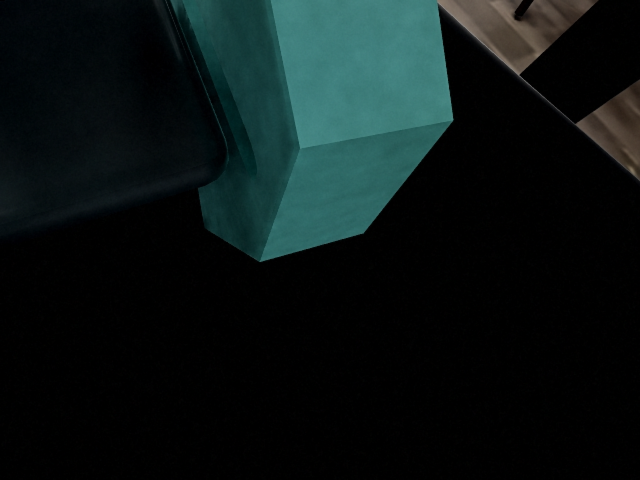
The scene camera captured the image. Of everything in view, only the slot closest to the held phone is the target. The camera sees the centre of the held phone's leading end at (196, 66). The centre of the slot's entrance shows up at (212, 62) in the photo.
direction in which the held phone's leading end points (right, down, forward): [0.92, -0.33, 0.22]
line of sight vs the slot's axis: 77°
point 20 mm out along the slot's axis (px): (123, 71)
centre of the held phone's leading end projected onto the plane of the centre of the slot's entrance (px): (205, 65)
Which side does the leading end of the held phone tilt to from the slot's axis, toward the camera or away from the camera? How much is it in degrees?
6° toward
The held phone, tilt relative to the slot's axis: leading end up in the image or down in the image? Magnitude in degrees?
8° up
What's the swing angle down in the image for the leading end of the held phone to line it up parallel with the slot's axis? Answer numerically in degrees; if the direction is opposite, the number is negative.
8
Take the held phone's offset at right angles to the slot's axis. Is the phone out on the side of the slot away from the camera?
Yes
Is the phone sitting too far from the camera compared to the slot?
Yes
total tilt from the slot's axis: 10°
